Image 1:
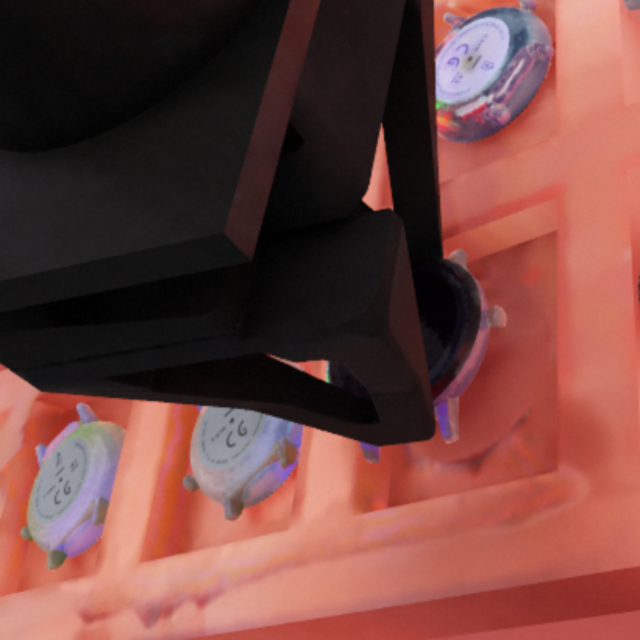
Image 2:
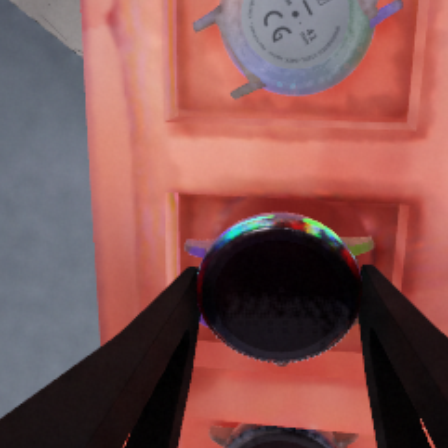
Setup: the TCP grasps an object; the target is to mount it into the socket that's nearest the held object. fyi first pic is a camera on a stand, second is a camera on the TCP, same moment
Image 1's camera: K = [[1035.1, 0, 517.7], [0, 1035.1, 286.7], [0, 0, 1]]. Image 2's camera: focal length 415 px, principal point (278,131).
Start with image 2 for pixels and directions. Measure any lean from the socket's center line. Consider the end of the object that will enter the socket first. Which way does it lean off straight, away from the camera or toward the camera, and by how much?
Toward the camera, 3°

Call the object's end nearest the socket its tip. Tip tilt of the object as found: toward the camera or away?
As found, the tip is tilted 3° toward the camera.

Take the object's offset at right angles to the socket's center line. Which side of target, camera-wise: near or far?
Near.

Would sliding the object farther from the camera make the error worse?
No

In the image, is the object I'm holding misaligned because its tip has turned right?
No

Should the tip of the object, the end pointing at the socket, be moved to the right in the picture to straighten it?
Yes
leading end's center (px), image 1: (424,357)
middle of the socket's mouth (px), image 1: (457,354)
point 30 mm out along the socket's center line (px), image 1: (368,299)
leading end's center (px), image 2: (279,273)
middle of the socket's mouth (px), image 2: (280,289)
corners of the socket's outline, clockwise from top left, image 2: (162,190), (409,204), (394,384), (168,364)
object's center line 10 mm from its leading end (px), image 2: (278,295)
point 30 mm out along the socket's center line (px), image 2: (268,366)
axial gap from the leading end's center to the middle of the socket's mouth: 3.2 mm
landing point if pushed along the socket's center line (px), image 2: (280,267)
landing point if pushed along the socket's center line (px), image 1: (433,362)

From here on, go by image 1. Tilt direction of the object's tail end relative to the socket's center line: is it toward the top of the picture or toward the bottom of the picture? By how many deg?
up, 5°

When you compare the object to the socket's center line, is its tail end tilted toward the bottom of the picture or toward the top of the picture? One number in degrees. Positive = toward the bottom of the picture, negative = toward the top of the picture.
-5

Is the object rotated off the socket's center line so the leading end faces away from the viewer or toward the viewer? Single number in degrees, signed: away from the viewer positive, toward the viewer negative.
1
